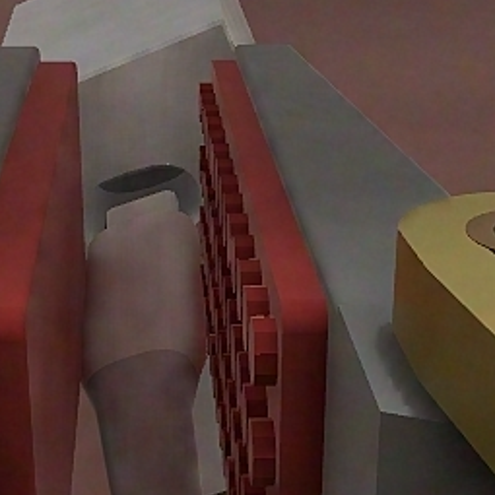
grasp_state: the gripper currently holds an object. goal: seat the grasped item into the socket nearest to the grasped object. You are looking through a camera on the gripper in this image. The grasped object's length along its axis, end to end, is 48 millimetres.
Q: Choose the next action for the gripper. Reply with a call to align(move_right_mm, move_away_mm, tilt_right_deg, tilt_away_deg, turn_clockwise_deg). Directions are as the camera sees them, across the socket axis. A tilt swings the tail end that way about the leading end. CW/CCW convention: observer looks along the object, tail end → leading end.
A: align(-0.1, 5.6, -2, -5, 0)

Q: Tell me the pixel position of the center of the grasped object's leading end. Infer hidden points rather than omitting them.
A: (141, 205)

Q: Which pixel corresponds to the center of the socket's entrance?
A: (139, 211)

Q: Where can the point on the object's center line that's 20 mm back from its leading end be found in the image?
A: (148, 327)

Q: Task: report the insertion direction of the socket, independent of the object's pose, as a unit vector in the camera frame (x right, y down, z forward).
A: [-0.06, -0.52, 0.86]

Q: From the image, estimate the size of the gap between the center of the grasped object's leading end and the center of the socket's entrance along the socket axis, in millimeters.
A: 11

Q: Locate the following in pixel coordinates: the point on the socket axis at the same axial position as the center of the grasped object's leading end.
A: (138, 259)

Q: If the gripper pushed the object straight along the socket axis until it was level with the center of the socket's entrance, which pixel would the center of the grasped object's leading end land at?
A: (142, 159)
